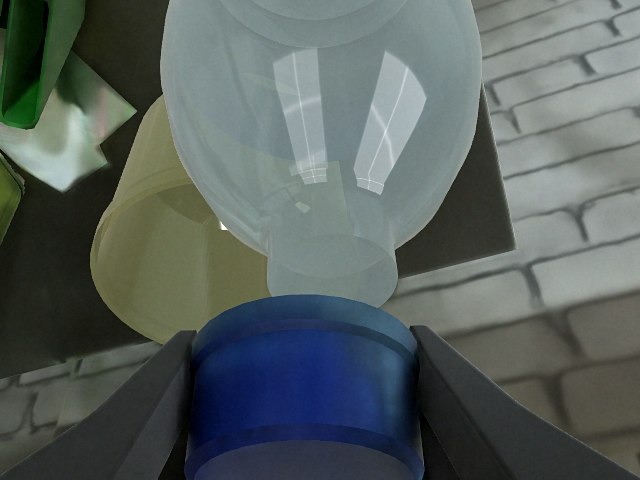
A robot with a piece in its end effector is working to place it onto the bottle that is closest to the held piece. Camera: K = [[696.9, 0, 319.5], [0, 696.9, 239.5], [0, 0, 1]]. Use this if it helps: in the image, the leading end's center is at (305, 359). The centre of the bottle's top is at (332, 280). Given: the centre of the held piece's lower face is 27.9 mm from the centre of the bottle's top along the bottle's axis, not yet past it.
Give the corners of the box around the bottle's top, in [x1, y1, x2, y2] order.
[266, 233, 398, 321]
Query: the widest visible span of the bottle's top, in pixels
132
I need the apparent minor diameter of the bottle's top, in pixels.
87
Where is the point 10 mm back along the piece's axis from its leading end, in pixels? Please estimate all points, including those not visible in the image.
(304, 419)
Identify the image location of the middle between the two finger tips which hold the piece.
(304, 357)
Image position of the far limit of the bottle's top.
(333, 322)
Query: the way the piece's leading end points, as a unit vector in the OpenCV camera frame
[-0.01, -0.77, 0.64]
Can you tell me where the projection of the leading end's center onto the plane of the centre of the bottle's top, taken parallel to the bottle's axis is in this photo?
(303, 235)
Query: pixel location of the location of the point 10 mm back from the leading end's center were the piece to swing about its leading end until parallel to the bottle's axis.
(306, 416)
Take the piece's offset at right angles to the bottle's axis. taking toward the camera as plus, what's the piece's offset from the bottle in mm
+12.8 mm
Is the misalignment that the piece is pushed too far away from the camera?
No
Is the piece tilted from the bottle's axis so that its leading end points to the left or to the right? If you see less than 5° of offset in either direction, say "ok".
ok
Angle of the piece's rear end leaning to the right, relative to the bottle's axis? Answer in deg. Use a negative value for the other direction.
-1
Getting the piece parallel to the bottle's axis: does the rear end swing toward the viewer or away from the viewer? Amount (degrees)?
5° toward
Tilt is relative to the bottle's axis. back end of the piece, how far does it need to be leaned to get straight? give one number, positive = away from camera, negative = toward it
-5°
